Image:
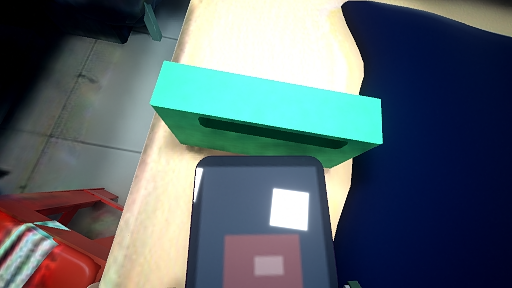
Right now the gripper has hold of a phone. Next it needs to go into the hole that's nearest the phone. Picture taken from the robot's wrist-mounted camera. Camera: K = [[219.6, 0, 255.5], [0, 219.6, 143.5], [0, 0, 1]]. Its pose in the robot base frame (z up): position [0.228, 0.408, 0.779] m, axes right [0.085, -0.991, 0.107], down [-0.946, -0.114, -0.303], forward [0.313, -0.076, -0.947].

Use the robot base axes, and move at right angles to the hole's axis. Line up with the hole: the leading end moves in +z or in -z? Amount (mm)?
+z, 16.3 mm

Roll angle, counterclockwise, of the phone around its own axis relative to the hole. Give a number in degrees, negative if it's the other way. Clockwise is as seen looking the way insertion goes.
+2.7

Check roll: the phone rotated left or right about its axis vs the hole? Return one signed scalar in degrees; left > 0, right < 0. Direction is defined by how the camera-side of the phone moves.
+2.7

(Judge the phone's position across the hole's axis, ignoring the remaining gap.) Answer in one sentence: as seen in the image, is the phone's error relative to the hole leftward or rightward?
Its error is leftward.

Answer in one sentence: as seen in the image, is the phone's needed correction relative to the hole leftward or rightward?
Its needed correction is rightward.

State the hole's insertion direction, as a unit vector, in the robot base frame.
[1.00, -0.06, 0.00]

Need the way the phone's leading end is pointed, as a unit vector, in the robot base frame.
[0.99, 0.09, -0.06]

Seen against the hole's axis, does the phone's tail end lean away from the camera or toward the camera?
toward

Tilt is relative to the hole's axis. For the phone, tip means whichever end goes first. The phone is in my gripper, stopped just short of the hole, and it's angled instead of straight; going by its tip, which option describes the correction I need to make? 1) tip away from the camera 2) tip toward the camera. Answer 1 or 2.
2

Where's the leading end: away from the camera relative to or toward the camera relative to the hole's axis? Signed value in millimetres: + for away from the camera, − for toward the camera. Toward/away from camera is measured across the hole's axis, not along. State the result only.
+15.8

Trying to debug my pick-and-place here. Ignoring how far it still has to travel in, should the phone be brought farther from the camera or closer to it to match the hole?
Closer

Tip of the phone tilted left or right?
Left

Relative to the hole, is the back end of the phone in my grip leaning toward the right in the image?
Yes

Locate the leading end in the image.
[259, 156]

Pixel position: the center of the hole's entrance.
[272, 134]

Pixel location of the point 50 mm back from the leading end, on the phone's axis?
[261, 248]

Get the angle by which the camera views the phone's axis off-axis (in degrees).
72.4°

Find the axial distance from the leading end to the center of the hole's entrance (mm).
9.1 mm

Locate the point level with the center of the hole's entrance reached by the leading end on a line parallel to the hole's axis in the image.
[261, 142]

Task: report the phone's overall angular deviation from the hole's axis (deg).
9.4°
